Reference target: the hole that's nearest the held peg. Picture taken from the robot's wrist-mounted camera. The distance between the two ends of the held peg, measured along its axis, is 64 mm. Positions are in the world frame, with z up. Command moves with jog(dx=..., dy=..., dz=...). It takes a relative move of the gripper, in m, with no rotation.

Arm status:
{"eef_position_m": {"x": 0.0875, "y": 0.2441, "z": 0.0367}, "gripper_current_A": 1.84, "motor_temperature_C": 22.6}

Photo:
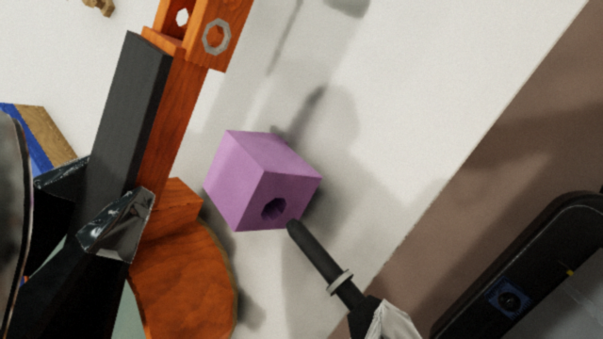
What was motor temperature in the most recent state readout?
22.6 C
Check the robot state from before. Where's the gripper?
{"x": 0.0875, "y": 0.2441, "z": 0.0367}
